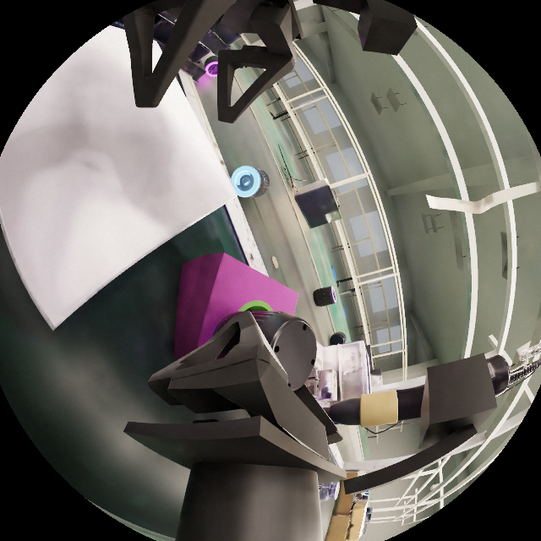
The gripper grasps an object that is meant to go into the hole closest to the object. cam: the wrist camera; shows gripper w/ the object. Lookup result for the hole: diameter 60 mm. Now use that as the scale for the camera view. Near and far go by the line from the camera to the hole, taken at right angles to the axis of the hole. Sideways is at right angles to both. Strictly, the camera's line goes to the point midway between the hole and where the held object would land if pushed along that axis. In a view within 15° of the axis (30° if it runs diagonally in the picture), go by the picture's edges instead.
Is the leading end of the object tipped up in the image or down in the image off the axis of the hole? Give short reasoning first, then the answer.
Leading end at [238, 343]
50 mm back along its center line: [281, 353]
If it were straight, that would be at [285, 360]
The difference has a component of 5.4 px up in the image
At about 1.39 px/mm, that's 5.4 / 1.39 = 3.9 mm
Its back end leans asin(3.9 / 50) = 4° that way, so its leading end points down in the image
Answer: Down
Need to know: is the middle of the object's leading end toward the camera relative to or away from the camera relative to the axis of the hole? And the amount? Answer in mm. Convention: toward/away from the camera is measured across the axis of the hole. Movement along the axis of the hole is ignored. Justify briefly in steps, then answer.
Leading end at [238, 343], hole at [254, 335]
Gap along the axis ≈ 9.3 mm
Pushed straight in, it lands at [232, 340]
Its miss has a component of 19.4 px toward the camera
Scale that way ≈ 0.74 px/mm
Offset = 19.4 / 0.74 = 26.2 mm
Answer: 26.2 mm toward
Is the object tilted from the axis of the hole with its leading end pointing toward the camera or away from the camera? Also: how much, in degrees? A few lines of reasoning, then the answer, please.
If it were straight, the object would be seen about 45° from end-on
It's seen about 37° from end-on
Its back end leans 45 - 37 = 8° toward the camera, so its leading end points away from the camera
Answer: 8° away
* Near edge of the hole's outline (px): [233, 326]
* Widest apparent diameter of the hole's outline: 59 px
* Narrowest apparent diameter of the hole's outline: 40 px
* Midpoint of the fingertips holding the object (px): [263, 342]
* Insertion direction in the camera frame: [-0.76, -0.01, 0.65]
